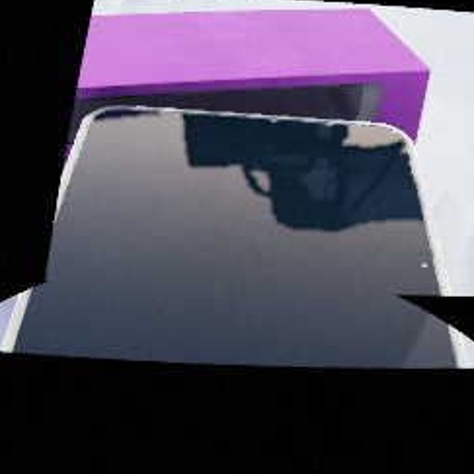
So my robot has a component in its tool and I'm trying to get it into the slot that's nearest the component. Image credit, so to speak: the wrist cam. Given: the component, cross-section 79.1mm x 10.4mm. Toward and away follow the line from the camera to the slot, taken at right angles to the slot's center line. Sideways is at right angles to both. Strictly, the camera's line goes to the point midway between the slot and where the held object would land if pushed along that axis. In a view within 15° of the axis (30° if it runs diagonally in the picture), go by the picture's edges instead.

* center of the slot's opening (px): [215, 112]
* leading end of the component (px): [248, 129]
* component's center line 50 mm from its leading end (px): [241, 261]
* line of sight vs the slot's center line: 31.9 degrees
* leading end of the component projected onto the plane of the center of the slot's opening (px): [238, 110]
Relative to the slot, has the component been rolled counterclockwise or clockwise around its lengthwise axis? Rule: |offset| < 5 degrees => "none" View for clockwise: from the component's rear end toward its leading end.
none
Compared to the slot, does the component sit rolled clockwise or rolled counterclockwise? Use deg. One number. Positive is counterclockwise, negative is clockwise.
1.2
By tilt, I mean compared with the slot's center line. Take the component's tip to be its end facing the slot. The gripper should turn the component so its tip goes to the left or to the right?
So the tip goes to the left.
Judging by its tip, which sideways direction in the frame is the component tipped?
Right
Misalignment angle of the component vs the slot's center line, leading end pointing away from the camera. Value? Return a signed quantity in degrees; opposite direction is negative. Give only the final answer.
6.6
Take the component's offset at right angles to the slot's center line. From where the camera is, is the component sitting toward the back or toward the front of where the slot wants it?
back
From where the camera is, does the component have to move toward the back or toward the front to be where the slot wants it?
front
